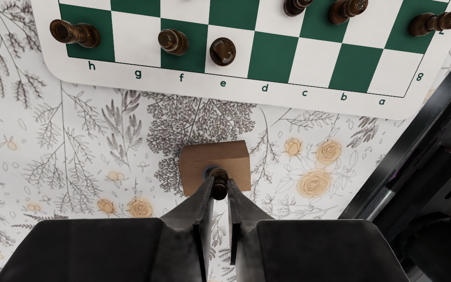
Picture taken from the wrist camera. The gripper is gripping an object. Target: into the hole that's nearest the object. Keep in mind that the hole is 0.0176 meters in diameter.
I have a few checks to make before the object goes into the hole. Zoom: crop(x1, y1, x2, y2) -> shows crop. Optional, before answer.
crop(160, 120, 260, 220)
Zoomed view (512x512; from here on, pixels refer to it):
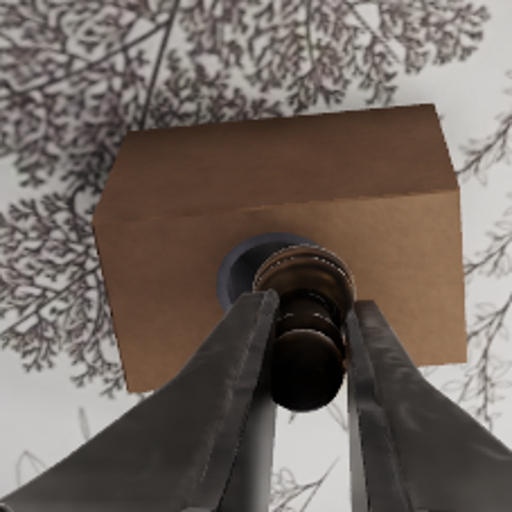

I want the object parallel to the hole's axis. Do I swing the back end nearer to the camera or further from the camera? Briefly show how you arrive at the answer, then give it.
If it were straight, the object would be seen about 34° from end-on
It's seen about 27° from end-on
Its back end leans 34 - 27 = 7° nearer to the camera, so its leading end points further from the camera
So: further

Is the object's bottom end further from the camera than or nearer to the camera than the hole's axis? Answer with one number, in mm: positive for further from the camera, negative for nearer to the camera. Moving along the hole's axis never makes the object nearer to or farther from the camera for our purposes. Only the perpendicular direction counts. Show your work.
Leading end at x=304, y=291, hole at x=278, y=286
Gap along the axis ≈ 10.5 mm
Pushed straight in, it lands at x=304, y=256
Its miss has a component of 30.4 px nearer to the camera
Scale that way ≈ 5.02 px/mm
Offset = 30.4 / 5.02 = 6.1 mm
So: -6.1

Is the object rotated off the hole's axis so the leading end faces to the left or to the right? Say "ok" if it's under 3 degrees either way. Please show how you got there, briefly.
Leading end at x=304, y=291
20 mm back along its center line: x=303, y=357
If it were straight, that would be at x=303, y=372
The difference has a component of 0.9 px to the left
At about 7.14 px/mm, that's 0.9 / 7.14 = 0.1 mm
Its back end leans asin(0.1 / 20) = 0° that way
So: ok

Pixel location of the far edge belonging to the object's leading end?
x=302, y=337

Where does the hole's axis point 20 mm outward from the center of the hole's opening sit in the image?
x=274, y=360

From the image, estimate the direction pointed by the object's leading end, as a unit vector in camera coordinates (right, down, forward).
[-0.03, -0.28, 0.96]

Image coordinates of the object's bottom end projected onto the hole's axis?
x=276, y=323
